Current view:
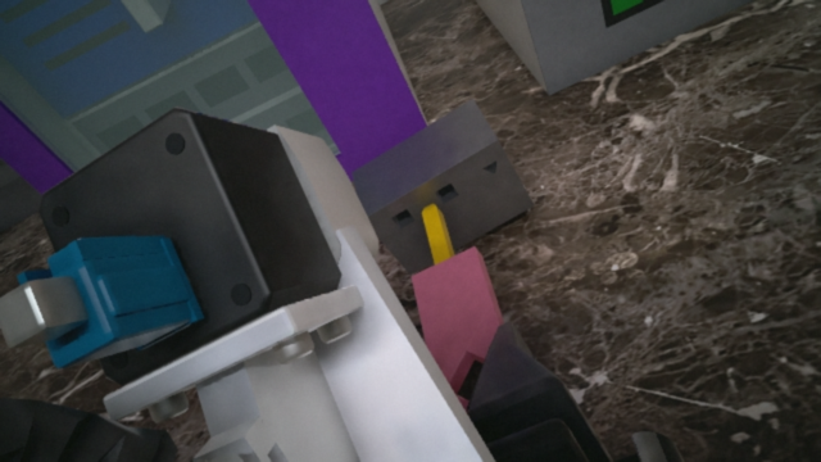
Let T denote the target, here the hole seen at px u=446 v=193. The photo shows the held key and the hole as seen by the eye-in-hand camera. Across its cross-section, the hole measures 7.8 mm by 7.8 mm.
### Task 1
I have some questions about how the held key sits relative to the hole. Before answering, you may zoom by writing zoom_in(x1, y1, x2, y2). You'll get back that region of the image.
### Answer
zoom_in(360, 140, 490, 270)
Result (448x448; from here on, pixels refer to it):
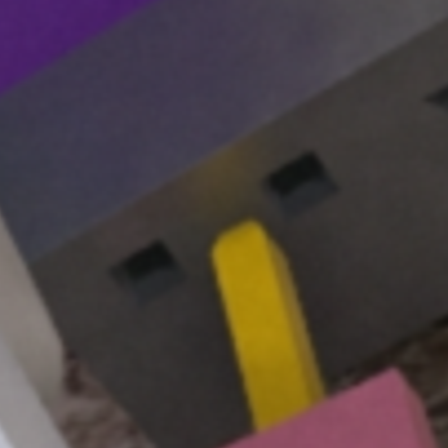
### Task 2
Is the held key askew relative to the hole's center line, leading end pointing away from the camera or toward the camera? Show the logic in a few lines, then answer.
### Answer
If it were straight, the held key would be seen about 39° from end-on
It's seen about 48° from end-on
Its rear end leans 48 - 39 = 9° away from the camera, so its leading end points toward the camera
Final answer: toward
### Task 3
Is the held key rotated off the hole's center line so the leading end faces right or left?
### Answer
right
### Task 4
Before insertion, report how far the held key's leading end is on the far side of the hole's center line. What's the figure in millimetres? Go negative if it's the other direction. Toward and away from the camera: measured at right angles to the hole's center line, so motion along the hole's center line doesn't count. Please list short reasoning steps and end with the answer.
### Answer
Leading end at (243, 237), hole at (298, 186)
Gap along the axis ≈ 3.7 mm
Pushed straight in, it lands at (237, 219)
Its miss has a component of 7.8 px away from the camera
Scale that way ≈ 6.36 px/mm
Offset = 7.8 / 6.36 = 1.2 mm
Final answer: 1.2
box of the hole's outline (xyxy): [256, 149, 340, 223]
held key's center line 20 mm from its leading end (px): (277, 361)
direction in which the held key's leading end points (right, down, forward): [-0.17, -0.74, 0.65]
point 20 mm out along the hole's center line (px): (340, 285)
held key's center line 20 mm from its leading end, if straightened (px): (282, 340)
